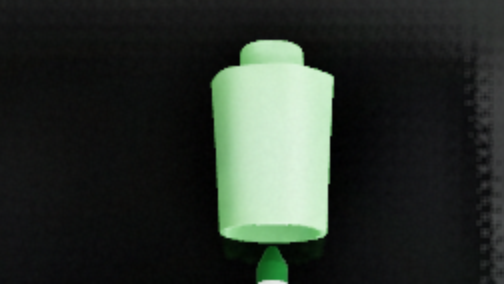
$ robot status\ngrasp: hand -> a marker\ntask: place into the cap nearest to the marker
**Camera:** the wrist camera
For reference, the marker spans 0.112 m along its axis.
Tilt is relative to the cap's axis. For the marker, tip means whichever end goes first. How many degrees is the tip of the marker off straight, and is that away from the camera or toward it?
17.8°, away from the camera
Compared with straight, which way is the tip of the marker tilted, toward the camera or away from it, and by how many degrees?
Away from the camera, 17.8°
